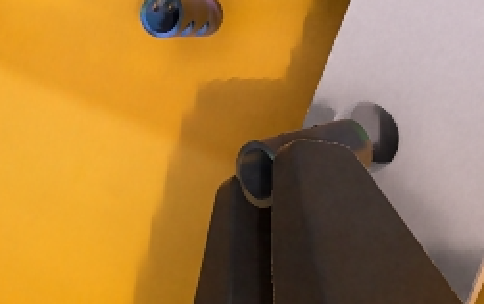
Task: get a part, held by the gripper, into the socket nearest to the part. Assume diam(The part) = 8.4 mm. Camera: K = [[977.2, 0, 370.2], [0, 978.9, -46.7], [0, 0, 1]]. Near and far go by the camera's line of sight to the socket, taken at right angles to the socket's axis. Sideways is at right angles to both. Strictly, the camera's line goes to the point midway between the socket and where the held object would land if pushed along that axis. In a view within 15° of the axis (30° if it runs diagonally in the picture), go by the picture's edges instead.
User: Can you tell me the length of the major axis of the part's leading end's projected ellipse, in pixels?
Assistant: 61 px

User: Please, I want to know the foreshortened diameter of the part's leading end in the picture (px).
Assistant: 44 px

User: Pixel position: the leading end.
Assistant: [350, 148]

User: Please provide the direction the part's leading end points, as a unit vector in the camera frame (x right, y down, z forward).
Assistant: [0.63, -0.03, 0.77]

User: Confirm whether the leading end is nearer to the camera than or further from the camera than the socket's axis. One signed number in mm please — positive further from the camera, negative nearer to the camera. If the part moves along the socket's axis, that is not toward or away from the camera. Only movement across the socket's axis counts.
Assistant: -2

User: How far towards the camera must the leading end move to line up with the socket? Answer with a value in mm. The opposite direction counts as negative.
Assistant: -2

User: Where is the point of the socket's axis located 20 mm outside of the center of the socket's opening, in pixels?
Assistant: [326, 156]

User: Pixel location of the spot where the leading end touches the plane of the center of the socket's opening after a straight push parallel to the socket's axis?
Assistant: [378, 133]

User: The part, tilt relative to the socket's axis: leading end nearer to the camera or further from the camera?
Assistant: nearer

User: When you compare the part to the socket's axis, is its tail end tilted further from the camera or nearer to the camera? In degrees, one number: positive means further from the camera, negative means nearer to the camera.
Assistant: 24

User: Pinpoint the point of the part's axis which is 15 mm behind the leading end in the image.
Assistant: [275, 169]

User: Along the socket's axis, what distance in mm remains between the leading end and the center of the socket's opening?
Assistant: 16 mm
